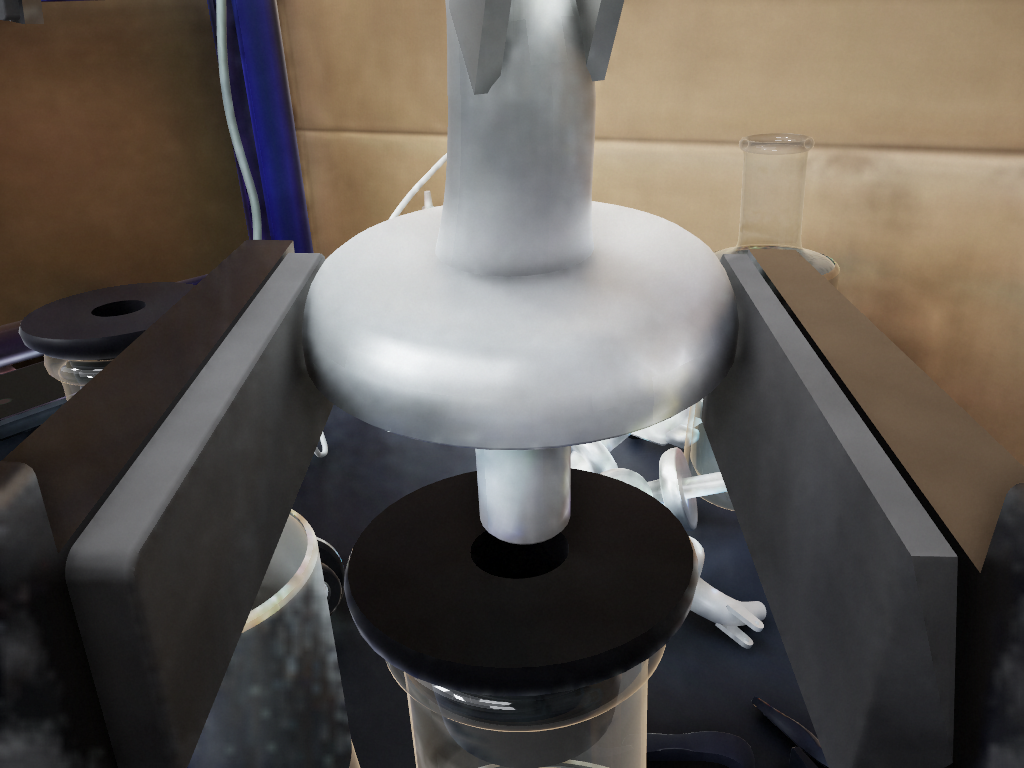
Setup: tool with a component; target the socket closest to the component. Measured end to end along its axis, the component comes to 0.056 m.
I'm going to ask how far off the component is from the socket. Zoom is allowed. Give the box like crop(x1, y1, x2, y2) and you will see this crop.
crop(300, 210, 840, 750)
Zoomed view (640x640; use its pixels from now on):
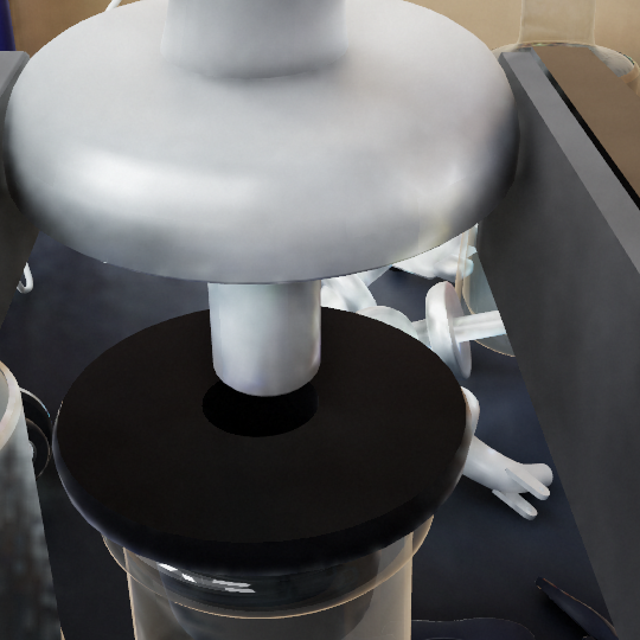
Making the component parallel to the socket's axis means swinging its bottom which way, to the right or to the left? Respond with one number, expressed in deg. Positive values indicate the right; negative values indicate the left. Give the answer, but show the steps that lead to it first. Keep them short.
Bottom at (266, 365)
20 mm back along its center line: (260, 135)
If it were straight, that would be at (255, 125)
The difference has a component of 4.4 px to the right
At about 14.18 px/mm, that's 4.4 / 14.18 = 0.3 mm
Its top leans asin(0.3 / 20) = 1° that way, so its bottom points to the left
Answer: 1
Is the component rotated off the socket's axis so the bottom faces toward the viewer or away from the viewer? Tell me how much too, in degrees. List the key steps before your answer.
If it were straight, the component would be seen about 58° from end-on
It's seen about 52° from end-on
Its top leans 58 - 52 = 6° toward the viewer, so its bottom points away from the viewer
Answer: 6° away
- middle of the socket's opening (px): (260, 401)
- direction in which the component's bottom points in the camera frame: [0.03, 0.87, 0.48]
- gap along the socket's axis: 3.3 mm
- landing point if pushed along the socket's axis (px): (268, 400)
